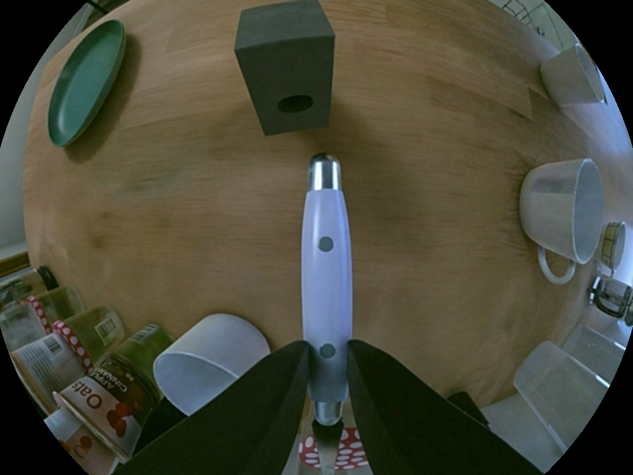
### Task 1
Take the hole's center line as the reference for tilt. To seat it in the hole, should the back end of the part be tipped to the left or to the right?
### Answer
right
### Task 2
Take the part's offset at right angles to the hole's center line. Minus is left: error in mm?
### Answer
8.5 mm
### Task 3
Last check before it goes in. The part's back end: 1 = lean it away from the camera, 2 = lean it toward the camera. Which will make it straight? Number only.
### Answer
1
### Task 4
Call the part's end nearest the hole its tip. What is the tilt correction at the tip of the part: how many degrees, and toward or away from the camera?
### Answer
3° toward the camera
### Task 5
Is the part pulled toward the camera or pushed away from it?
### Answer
pulled
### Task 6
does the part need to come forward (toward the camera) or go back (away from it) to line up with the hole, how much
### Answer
back, 4.4 mm
